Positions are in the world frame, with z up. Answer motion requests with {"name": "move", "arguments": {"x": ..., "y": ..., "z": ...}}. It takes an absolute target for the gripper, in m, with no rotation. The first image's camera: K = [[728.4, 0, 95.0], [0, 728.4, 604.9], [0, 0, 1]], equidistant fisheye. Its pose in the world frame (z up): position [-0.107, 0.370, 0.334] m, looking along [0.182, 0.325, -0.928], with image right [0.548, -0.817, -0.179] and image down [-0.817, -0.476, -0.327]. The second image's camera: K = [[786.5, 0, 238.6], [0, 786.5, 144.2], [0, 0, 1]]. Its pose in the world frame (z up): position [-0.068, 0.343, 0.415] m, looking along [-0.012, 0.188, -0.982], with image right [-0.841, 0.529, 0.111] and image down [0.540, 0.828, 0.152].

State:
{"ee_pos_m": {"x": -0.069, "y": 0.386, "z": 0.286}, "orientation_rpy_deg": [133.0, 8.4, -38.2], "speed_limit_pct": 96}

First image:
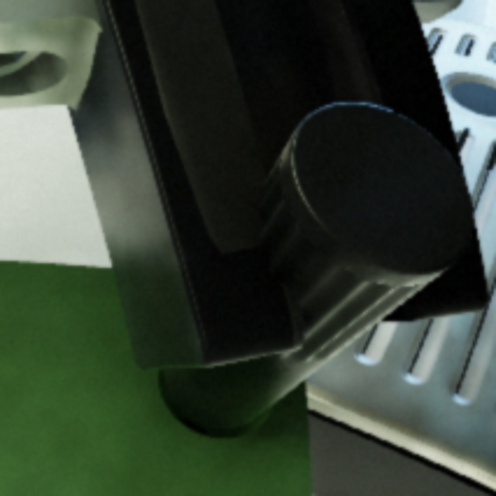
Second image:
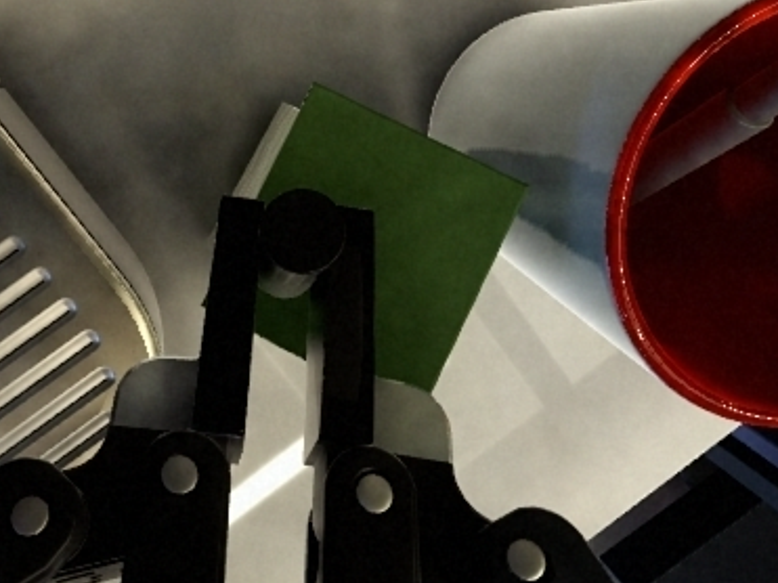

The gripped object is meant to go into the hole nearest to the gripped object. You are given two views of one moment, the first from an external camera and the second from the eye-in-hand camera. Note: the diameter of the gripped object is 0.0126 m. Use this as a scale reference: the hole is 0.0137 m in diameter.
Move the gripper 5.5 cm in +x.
{"name": "move", "arguments": {"x": -0.014, "y": 0.386, "z": 0.286}}

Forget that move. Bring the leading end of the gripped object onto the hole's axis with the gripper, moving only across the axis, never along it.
{"name": "move", "arguments": {"x": -0.069, "y": 0.386, "z": 0.286}}

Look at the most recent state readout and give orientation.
[133.0, 8.4, -38.2]
